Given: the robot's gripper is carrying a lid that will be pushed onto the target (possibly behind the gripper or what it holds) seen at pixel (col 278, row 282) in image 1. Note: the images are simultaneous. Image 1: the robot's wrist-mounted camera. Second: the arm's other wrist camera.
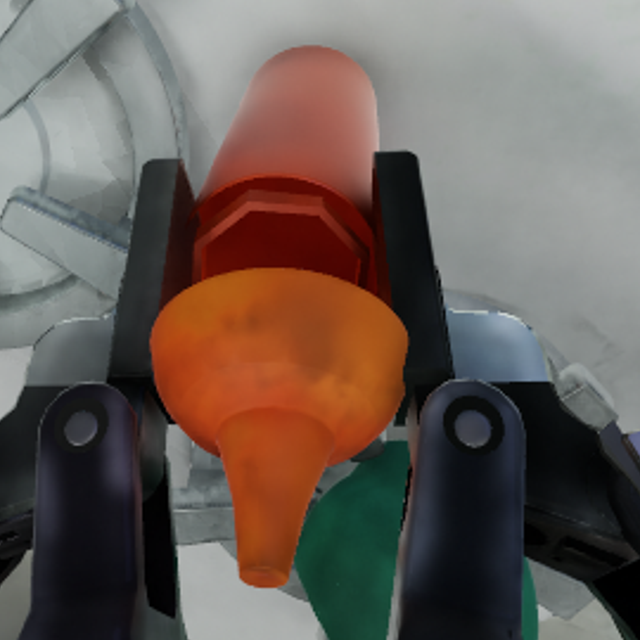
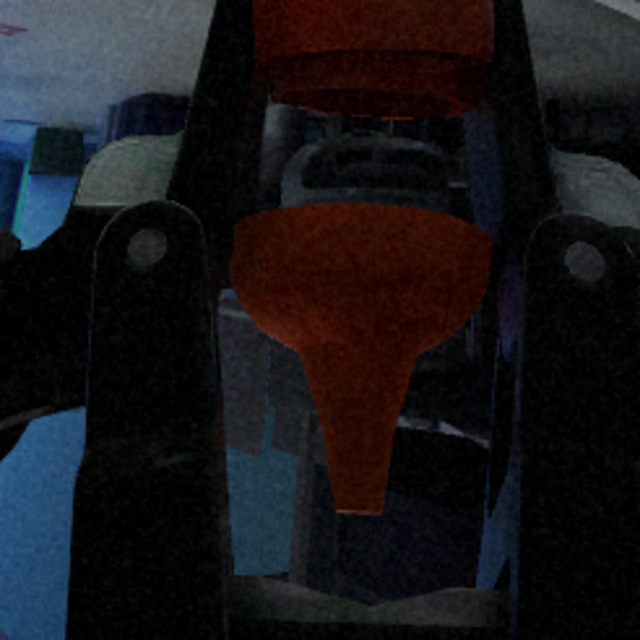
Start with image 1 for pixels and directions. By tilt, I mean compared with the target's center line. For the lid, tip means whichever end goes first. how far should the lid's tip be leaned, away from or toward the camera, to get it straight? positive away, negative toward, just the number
+16°

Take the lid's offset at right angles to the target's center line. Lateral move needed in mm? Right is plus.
-0.6 mm

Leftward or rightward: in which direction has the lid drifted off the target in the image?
Rightward
